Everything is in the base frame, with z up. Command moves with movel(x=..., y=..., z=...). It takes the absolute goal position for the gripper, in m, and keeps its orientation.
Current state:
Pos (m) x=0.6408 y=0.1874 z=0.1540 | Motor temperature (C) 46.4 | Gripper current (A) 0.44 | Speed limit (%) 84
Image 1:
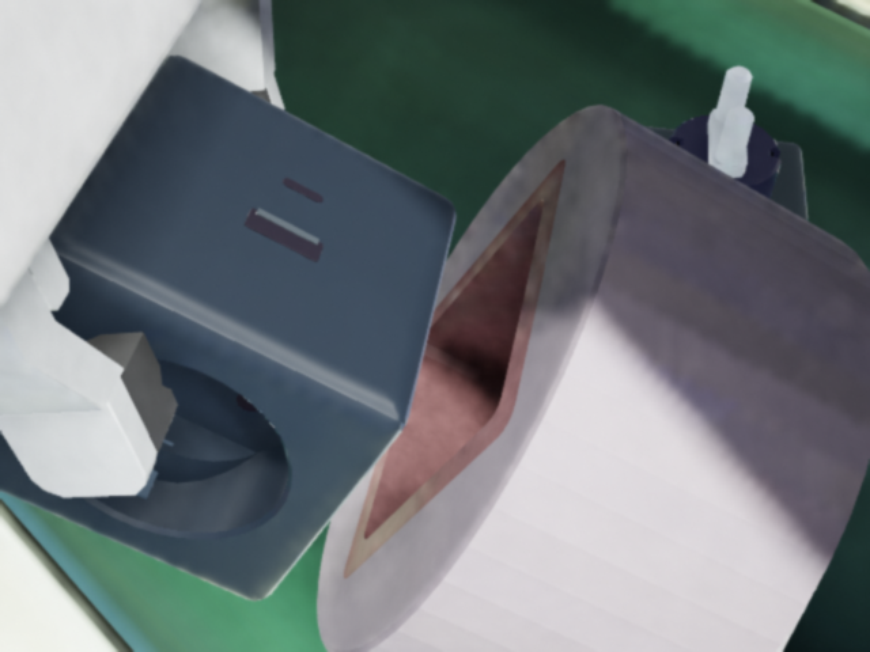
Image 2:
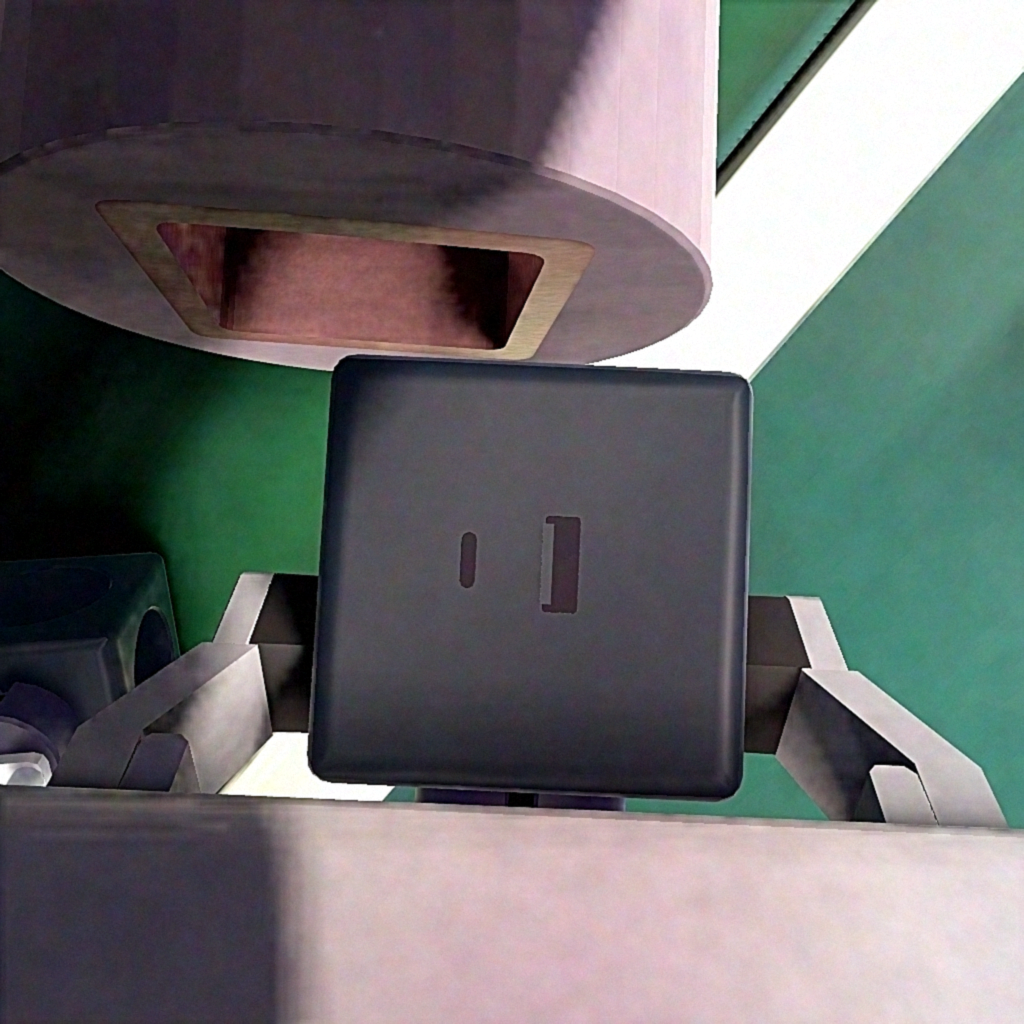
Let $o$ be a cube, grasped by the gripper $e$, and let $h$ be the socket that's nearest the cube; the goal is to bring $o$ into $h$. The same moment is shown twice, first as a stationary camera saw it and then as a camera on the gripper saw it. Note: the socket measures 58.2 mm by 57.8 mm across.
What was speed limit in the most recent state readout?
84%
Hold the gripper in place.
movel(x=0.6408, y=0.1874, z=0.1540)
